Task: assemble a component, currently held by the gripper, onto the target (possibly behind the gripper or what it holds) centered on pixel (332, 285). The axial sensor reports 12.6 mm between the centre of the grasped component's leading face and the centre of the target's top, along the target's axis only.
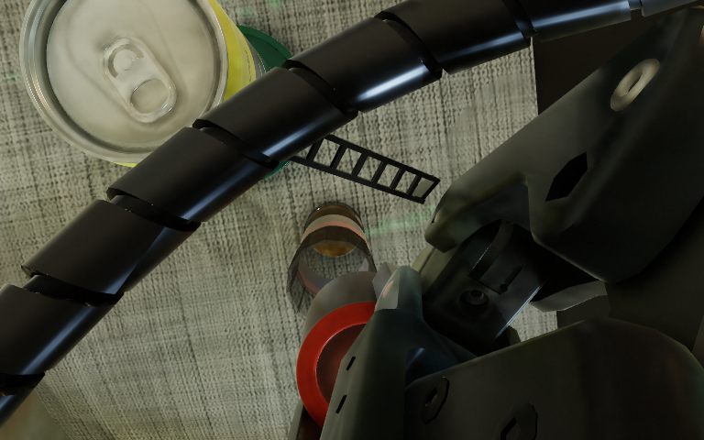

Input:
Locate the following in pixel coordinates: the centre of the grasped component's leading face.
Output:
(364, 328)
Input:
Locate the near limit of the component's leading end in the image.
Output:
(361, 270)
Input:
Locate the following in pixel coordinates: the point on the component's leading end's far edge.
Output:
(366, 385)
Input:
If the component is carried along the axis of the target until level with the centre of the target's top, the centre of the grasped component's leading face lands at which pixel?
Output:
(362, 315)
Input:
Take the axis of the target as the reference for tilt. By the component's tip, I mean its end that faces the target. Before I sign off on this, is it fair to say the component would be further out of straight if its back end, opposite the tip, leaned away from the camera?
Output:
No
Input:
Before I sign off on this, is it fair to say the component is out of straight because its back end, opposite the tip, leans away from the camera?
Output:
No
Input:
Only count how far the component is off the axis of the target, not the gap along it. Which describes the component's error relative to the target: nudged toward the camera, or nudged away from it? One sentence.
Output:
It's nudged away from the camera.
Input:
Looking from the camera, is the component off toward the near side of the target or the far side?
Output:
Far side
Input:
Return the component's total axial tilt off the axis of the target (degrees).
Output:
4°
